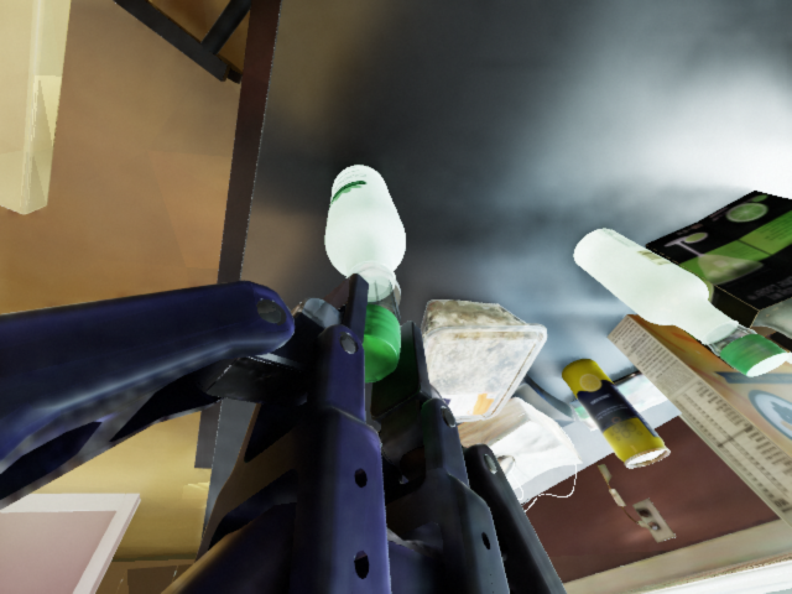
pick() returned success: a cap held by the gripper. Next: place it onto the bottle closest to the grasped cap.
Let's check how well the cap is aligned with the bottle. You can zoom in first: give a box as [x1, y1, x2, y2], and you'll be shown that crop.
[300, 270, 430, 400]
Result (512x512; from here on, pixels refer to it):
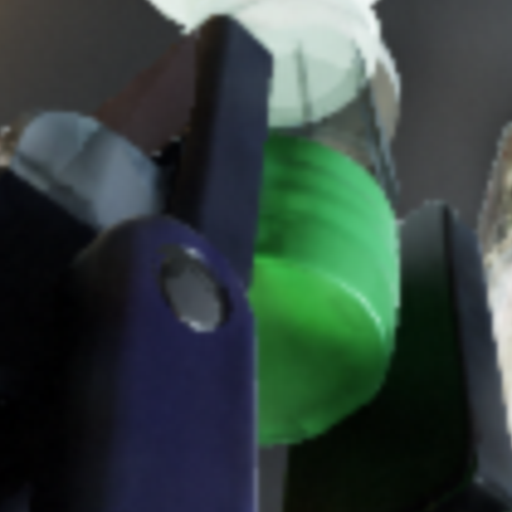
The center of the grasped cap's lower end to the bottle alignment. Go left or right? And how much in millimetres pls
right, 4 mm
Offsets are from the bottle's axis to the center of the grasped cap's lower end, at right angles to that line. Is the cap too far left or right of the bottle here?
left
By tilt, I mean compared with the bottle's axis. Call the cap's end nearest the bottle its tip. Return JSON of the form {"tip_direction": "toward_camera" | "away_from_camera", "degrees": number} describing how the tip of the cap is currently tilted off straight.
{"tip_direction": "away_from_camera", "degrees": 4}
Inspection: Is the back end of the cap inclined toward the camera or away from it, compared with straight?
The back end is inclined 4° toward the camera.
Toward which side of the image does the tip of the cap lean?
Right
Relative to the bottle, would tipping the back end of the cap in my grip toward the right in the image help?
Yes
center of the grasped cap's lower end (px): (269,229)
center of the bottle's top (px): (301,199)
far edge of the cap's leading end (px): (278,320)
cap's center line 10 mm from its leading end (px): (259,299)
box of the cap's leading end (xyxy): [143, 127, 396, 318]
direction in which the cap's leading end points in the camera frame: [0.01, -0.56, 0.83]
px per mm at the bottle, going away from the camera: 7.0
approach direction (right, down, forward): [-0.14, -0.61, 0.78]
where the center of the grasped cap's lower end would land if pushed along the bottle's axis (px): (267,201)
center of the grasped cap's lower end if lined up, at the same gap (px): (304,226)
